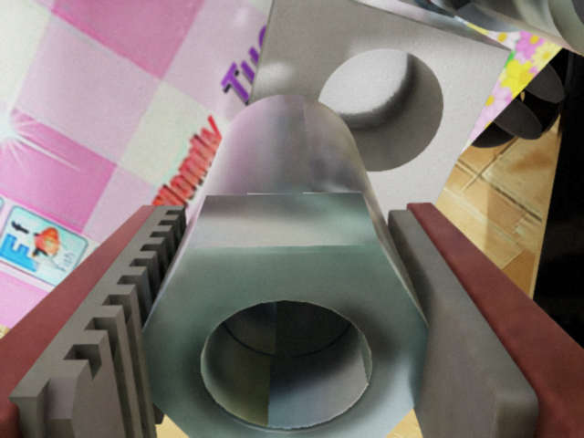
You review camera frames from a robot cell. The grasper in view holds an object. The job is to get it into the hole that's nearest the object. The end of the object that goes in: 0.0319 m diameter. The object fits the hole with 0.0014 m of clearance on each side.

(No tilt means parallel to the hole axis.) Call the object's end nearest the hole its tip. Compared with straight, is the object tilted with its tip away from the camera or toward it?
It's tilted with its tip away from the camera.
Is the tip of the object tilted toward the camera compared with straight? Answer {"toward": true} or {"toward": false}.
{"toward": false}
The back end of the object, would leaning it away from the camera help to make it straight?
Yes
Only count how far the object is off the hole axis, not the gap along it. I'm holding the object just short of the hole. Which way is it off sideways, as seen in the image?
Left.
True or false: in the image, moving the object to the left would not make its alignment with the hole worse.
False
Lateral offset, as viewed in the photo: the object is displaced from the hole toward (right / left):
Left
